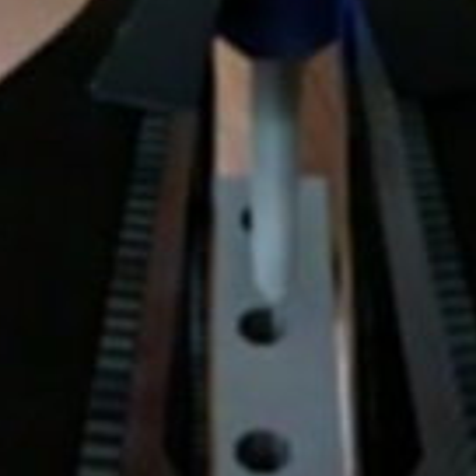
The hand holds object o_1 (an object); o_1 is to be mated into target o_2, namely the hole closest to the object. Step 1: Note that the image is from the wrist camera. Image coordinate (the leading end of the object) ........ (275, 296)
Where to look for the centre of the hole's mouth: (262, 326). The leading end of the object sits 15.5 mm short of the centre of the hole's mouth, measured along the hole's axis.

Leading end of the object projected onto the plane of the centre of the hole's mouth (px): (276, 341)
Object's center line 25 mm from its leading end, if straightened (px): (275, 205)
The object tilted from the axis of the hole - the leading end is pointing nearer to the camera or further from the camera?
Further
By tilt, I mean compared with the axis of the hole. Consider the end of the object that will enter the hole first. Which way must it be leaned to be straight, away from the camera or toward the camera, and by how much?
Toward the camera, 5.9°
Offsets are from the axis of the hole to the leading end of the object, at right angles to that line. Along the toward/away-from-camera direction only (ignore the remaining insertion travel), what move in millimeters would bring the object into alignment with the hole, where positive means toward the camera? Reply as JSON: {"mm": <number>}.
{"mm": -3.5}
